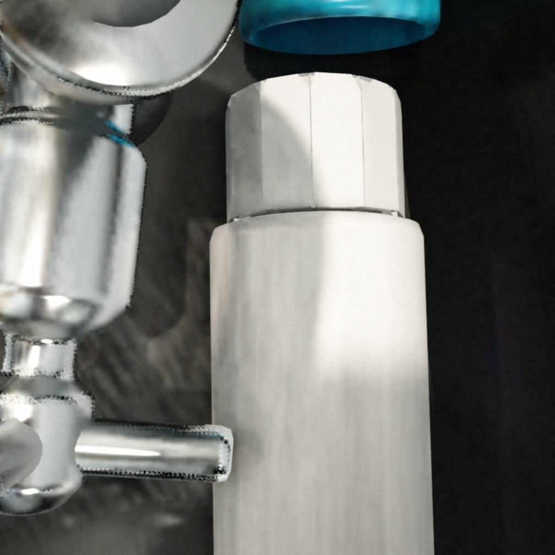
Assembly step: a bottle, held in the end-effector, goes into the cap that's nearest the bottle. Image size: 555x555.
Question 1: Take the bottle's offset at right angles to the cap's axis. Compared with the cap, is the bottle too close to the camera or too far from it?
Too close
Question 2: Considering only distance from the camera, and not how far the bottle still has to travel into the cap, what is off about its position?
It is too close to the camera
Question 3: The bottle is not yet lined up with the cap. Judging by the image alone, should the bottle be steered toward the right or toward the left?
Toward the right
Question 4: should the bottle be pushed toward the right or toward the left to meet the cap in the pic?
toward the right
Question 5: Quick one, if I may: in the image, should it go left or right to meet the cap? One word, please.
right
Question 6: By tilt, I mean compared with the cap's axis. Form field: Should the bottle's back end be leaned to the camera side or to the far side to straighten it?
The back end should be leaned 15° to the far side.
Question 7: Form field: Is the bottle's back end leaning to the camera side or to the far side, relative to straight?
The back end leans 15° to the camera side.
